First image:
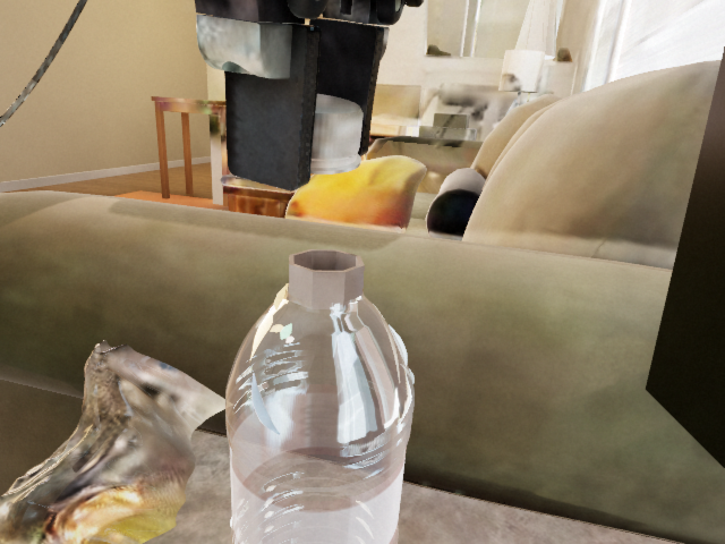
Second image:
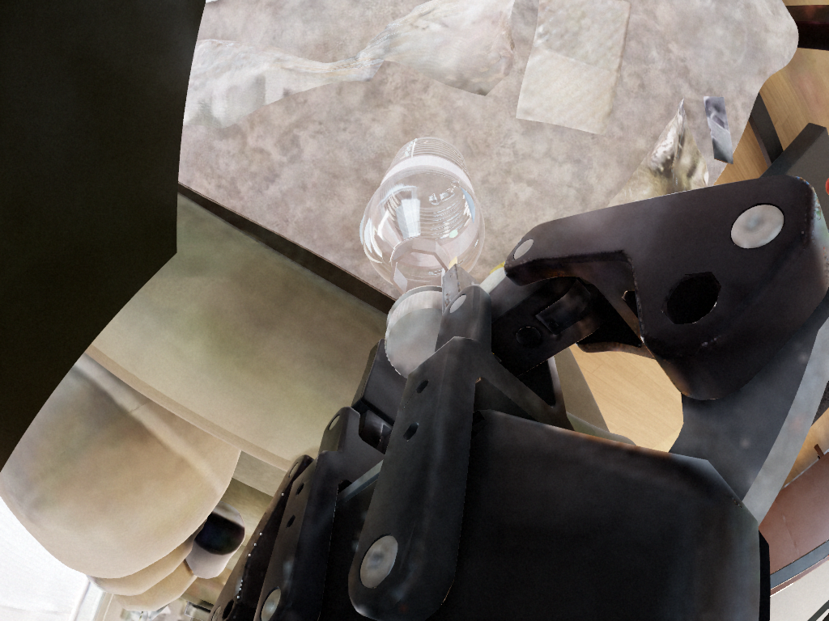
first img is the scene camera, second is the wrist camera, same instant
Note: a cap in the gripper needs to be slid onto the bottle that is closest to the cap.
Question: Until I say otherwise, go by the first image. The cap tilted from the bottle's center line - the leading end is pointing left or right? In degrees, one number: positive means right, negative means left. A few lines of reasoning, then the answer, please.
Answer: Leading end at (309, 157)
10 mm back along its center line: (311, 122)
If it were straight, that would be at (309, 121)
The difference has a component of 1.6 px right
At about 3.54 px/mm, that's 1.6 / 3.54 = 0.5 mm
Its rear end leans asin(0.5 / 10) = 3° that way, so its leading end points left
Answer: -3
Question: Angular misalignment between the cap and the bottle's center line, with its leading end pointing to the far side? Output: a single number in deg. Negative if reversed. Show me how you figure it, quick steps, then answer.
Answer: If it were straight, the cap would be seen about 84° from end-on
It's seen about 73° from end-on
Its rear end leans 84 - 73 = 11° to the near side, so its leading end points to the far side
Answer: 11
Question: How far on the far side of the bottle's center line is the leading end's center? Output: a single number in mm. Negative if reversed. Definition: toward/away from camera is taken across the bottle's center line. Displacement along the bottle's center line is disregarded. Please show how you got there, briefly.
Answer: The first image: leading end at (309, 157), bottle at (326, 260)
The second image: leading end at (431, 327), bottle at (419, 275)
Let g be the gap along the axis, d the offset away from the first image's camera, and s the offset to the right in the first image
s ≈ -6.1 mm
In the first image it looks 29.9 mm out along the axis: 0.95 g + 0.3 d + 0.01 s = 29.9
In the second image it looks 17.3 mm out along the axis: 0.48 g + 0.87 d - 0.13 s = 17.3
Solving: g = 30.9 mm, d = 1.9 mm
Answer: 1.9
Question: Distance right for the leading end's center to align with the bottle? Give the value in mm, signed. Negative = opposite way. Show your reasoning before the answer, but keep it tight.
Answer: Leading end at (309, 157), bottle at (326, 260)
Gap along the axis ≈ 30.7 mm
Pushed straight on, it lands at (306, 257)
Its miss has a component of 19.6 px left
Scale that way ≈ 3.21 px/mm
Offset = 19.6 / 3.21 = 6.1 mm
Answer: 6.1
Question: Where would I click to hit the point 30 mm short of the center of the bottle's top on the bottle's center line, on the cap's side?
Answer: (329, 161)
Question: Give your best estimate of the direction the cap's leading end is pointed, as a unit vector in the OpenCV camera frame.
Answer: [-0.12, 0.86, 0.50]
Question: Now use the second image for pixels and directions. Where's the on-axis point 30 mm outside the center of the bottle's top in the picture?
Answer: (415, 317)
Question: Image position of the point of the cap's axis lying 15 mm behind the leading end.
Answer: (430, 347)
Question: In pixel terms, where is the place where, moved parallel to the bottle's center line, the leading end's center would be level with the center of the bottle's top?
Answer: (432, 283)
